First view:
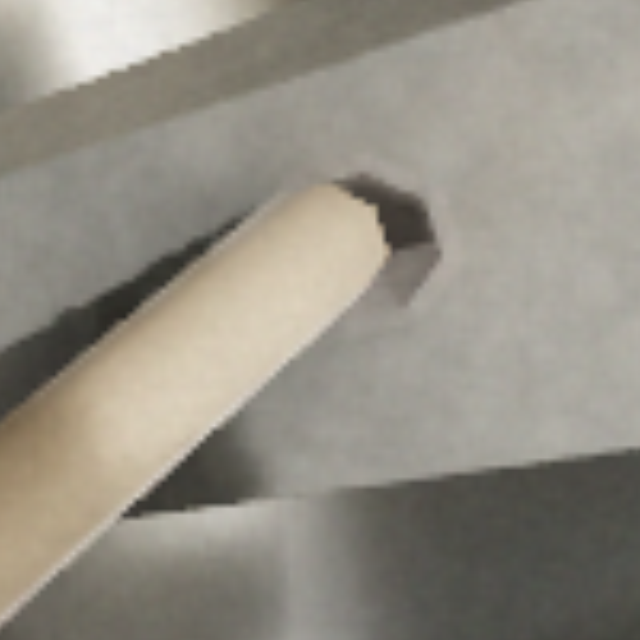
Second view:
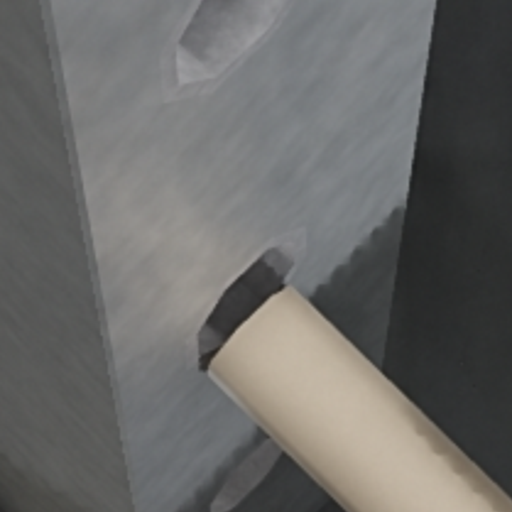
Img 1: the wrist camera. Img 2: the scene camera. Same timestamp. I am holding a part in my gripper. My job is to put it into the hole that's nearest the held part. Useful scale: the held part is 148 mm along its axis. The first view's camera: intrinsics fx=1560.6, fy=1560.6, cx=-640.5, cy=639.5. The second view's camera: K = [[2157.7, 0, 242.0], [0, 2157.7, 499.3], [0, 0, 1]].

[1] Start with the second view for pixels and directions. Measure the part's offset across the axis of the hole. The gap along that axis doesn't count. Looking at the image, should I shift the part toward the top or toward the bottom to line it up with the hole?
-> Shift it toward the top of the image.
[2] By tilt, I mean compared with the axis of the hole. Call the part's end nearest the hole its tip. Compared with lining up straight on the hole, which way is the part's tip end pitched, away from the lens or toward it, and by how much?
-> Toward the lens, 8°
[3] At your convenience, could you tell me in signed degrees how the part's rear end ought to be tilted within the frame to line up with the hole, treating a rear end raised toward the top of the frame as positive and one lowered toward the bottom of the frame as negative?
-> +3°
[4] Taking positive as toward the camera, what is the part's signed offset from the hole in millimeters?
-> -1.0 mm
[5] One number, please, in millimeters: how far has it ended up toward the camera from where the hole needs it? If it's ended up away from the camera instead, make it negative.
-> -1.0 mm
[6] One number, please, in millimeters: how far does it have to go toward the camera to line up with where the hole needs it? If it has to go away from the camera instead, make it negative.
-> +1.0 mm
